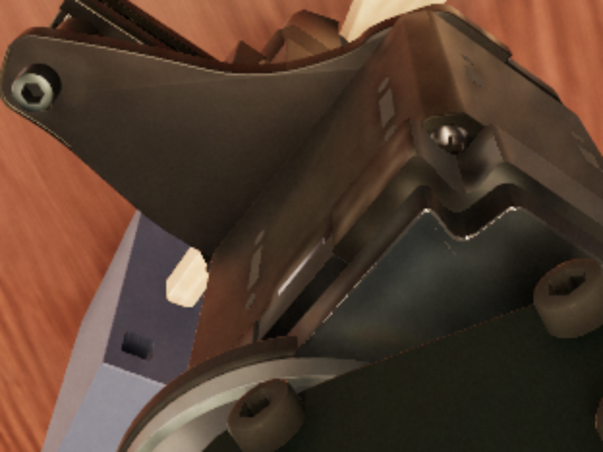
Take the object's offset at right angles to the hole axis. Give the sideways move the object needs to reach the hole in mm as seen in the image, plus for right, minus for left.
-3 mm

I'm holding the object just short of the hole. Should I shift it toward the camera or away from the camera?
I should shift it toward the camera.

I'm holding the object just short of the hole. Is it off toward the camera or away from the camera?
It's off away from the camera.

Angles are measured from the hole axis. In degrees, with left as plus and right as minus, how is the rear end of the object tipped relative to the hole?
-7.2°

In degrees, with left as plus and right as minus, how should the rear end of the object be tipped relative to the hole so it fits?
+7.2°

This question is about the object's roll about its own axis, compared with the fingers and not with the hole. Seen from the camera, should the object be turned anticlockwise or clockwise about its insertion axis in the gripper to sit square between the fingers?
Clockwise

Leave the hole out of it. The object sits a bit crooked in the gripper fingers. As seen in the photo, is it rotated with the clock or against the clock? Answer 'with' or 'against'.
against

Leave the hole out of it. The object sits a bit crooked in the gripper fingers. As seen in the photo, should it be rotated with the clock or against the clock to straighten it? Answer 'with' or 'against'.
with
